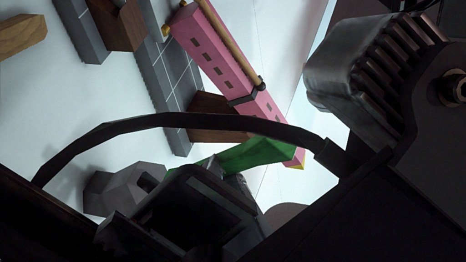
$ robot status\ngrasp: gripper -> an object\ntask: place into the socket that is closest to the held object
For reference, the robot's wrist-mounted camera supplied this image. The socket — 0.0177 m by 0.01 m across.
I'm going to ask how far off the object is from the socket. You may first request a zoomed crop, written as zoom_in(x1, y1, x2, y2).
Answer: zoom_in(110, 90, 270, 250)
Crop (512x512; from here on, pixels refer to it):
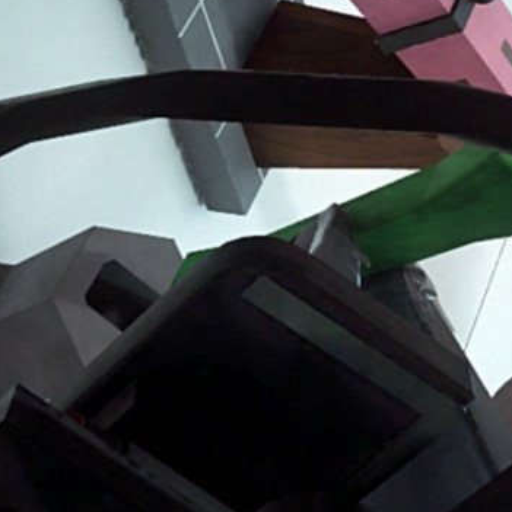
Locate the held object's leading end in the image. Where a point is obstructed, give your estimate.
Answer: [214, 294]
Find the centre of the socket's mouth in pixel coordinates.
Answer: [134, 308]
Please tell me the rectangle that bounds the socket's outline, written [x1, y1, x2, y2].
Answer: [81, 254, 185, 361]
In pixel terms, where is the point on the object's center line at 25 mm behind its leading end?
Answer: [292, 264]
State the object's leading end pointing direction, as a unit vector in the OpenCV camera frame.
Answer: [-0.58, 0.27, 0.77]
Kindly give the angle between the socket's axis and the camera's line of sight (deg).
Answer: 32.7
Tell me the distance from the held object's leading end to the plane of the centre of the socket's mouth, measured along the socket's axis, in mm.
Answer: 16
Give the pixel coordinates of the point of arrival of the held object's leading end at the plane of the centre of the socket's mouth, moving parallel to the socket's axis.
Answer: [163, 313]
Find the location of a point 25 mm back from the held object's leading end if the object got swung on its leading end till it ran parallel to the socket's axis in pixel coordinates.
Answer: [303, 260]
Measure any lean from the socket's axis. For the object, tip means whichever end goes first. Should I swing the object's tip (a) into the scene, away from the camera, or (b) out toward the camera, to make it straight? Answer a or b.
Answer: b
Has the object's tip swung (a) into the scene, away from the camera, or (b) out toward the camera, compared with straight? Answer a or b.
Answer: a
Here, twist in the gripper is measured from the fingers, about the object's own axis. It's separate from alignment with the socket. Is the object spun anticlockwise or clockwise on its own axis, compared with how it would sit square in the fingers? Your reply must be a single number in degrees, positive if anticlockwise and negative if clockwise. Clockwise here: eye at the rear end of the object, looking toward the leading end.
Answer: +1.0
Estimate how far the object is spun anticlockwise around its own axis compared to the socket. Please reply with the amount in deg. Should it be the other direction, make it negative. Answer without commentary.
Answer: +3.0
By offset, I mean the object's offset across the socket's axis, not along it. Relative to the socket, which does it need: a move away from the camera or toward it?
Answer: toward
